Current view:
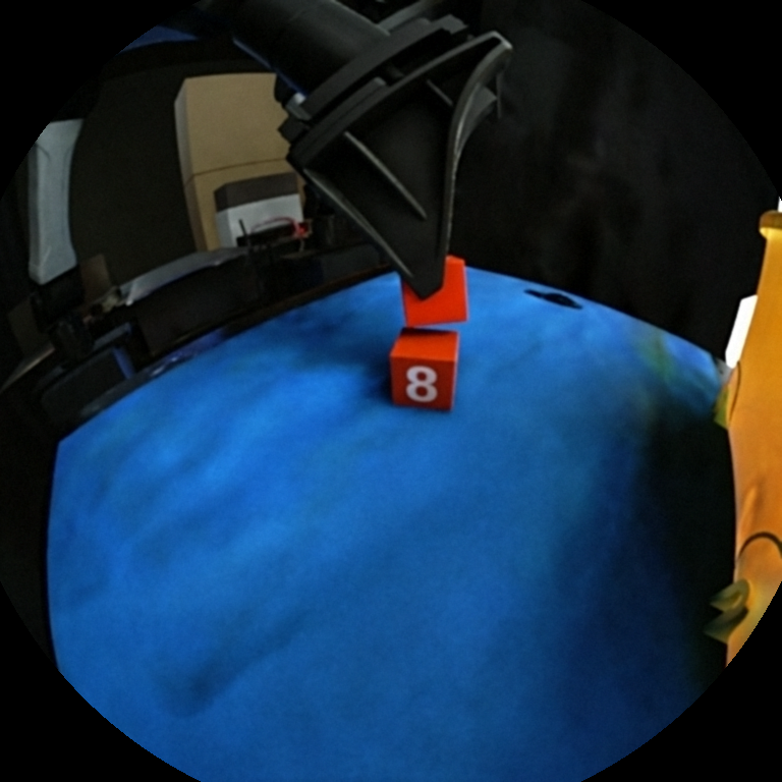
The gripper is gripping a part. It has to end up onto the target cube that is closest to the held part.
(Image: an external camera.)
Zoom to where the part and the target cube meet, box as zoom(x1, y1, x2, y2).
zoom(370, 270, 490, 390)
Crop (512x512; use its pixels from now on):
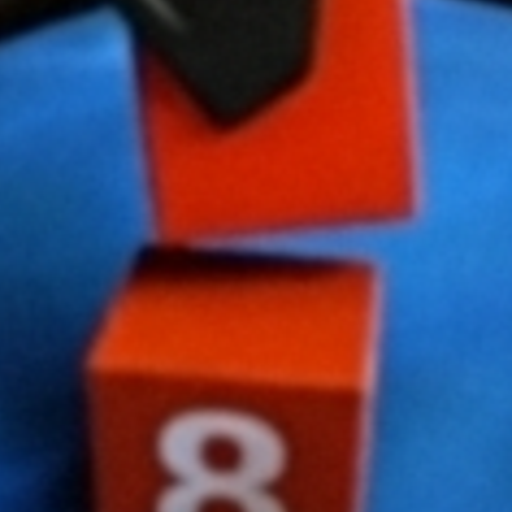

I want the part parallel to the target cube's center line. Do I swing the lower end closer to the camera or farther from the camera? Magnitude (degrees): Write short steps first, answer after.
If it were straight, the part would be seen about 66° from end-on
It's seen about 74° from end-on
Its rear end leans 74 - 66 = 8° farther from the camera, so its lower end points closer to the camera
Answer: 8 deg farther

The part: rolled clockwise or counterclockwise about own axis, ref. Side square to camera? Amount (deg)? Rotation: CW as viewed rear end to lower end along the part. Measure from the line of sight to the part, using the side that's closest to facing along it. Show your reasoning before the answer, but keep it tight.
Across its lower end, its midline runs from (152, 214) to (393, 189)
Square to the camera, that would run from (152, 211) to (395, 192)
So it's rolled about 6° counterclockwise
Answer: 6 deg counterclockwise

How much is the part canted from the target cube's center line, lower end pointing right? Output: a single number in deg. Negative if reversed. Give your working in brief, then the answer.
Lower end at (273, 200)
10 mm back along its center line: (266, 121)
If it were straight, that would be at (274, 124)
The difference has a component of 8.0 px left
At about 8.44 px/mm, that's 8.0 / 8.44 = 0.9 mm
Its rear end leans asin(0.9 / 10) = 5° that way, so its lower end points right
Answer: 5

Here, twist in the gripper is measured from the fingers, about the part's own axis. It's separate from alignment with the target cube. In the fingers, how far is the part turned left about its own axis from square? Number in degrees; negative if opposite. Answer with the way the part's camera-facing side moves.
-11

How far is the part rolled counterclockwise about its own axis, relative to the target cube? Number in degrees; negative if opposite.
14

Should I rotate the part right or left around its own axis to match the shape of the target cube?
Left

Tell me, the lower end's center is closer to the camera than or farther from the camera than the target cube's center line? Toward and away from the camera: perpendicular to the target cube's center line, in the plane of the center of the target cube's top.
Farther
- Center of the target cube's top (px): (242, 304)
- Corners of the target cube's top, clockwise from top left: (138, 240), (381, 256), (368, 385), (80, 362)
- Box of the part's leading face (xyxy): [148, 160, 420, 251]
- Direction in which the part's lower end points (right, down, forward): [0.14, 0.86, 0.48]
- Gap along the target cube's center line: 5.5 mm
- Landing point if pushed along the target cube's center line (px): (273, 241)
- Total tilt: 10 deg
